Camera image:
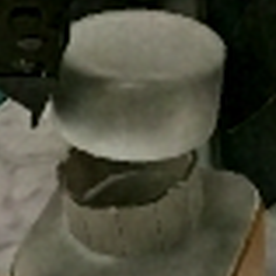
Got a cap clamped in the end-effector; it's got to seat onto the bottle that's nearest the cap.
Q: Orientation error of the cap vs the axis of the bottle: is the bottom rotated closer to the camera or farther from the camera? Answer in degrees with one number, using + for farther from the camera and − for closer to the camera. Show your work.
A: If it were straight, the cap would be seen about 55° from end-on
It's seen about 59° from end-on
Its back end leans 59 - 55 = 4° farther from the camera, so its bottom points closer to the camera
Answer: -4

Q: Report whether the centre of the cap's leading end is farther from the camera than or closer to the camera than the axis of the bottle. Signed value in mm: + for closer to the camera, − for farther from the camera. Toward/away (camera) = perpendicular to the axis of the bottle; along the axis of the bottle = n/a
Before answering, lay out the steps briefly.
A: Bottom at (131, 118), bottle at (124, 162)
Gap along the axis ≈ 8.6 mm
Pushed straight on, it lands at (136, 143)
Its miss has a component of 16.0 px farther from the camera
Scale that way ≈ 2.32 px/mm
Offset = 16.0 / 2.32 = 6.9 mm
Answer: -6.9

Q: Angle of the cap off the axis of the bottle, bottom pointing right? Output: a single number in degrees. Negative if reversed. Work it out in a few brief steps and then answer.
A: Bottom at (131, 118)
20 mm back along its center line: (138, 46)
If it were straight, that would be at (118, 51)
The difference has a component of 20.9 px right
At about 4.28 px/mm, that's 20.9 / 4.28 = 4.9 mm
Its back end leans asin(4.9 / 20) = 14° that way, so its bottom points left
Answer: -14

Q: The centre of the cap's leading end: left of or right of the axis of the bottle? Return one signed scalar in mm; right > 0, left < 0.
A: 3.9
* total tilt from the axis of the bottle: 14 degrees
